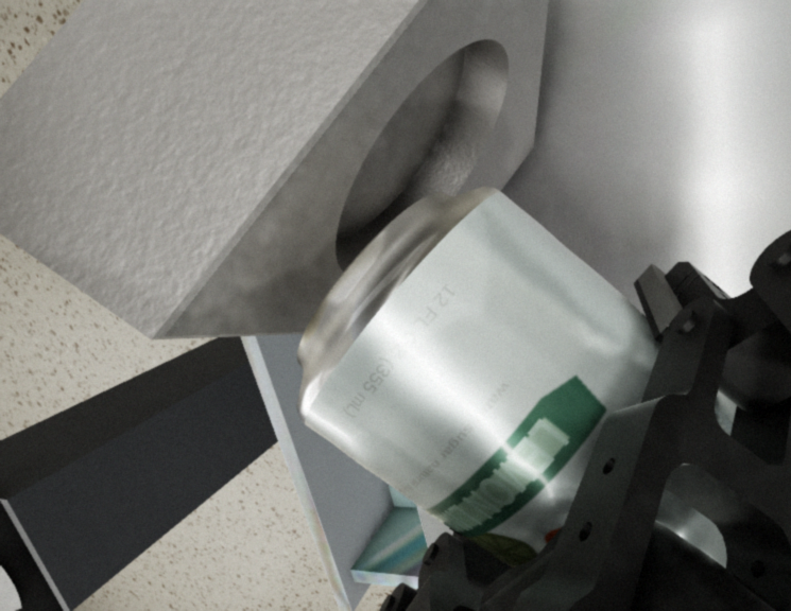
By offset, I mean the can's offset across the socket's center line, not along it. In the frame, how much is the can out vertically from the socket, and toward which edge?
29 mm, toward the bottom edge
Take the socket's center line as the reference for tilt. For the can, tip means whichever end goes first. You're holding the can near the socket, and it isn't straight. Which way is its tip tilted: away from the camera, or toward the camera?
toward
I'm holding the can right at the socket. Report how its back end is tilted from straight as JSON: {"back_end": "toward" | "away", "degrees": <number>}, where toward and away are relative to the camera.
{"back_end": "away", "degrees": 4.2}
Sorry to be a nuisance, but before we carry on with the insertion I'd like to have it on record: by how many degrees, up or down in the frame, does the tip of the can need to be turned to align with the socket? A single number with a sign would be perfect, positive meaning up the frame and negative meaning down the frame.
-3.4°
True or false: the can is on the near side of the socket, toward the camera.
True
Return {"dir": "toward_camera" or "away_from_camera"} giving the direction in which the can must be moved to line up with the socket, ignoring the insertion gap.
{"dir": "away_from_camera"}
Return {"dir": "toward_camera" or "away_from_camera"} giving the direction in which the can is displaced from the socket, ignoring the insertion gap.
{"dir": "toward_camera"}
